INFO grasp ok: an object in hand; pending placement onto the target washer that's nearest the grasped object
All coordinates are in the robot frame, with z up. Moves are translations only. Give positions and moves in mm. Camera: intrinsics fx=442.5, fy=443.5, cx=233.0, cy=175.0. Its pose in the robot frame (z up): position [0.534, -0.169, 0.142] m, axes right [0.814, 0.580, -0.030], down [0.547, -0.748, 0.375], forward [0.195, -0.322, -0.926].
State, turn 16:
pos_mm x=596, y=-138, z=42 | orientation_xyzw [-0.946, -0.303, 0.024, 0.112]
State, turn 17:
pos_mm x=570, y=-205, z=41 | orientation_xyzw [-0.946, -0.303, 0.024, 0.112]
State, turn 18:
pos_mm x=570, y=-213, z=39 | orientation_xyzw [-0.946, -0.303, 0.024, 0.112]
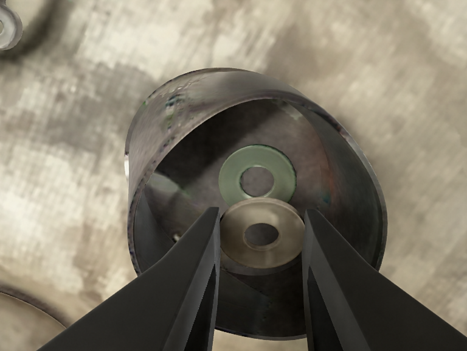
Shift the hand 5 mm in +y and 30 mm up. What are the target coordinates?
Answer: x=570, y=-208, z=69
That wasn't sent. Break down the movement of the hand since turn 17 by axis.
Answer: x=0, y=-8, z=-2
